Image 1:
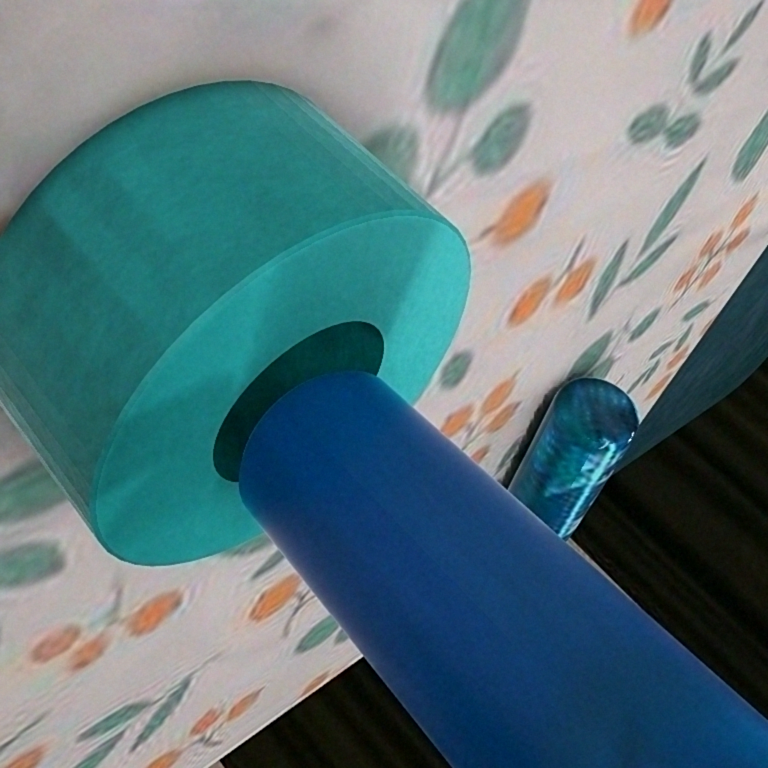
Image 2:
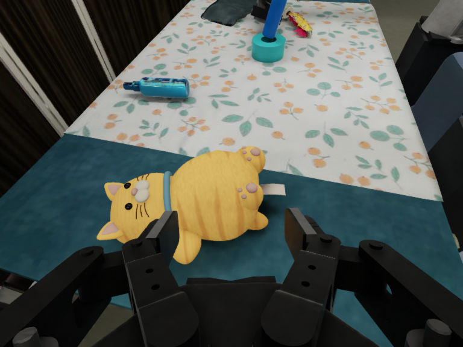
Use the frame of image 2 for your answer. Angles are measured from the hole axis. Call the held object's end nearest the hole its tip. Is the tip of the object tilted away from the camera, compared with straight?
No
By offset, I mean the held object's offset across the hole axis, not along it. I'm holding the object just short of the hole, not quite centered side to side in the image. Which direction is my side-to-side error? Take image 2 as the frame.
Leftward.
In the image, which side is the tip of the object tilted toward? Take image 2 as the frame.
Left
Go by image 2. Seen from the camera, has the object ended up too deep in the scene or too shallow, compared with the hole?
Too deep
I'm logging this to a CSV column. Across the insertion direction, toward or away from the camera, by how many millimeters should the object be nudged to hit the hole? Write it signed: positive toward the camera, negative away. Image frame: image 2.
2.3
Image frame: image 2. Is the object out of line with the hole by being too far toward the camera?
No
